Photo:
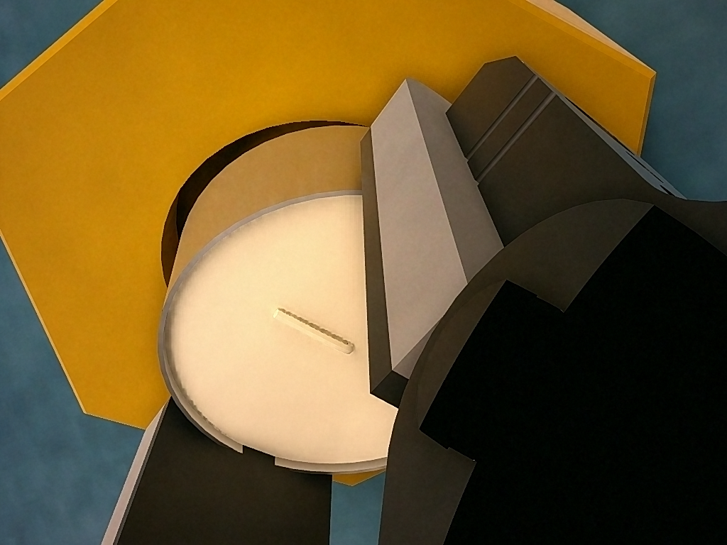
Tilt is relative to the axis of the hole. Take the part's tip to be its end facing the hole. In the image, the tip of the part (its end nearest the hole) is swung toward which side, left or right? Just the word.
left
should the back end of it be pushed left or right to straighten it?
left
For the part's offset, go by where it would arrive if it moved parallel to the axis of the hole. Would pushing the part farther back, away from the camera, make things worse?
No
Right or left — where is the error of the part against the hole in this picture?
Right
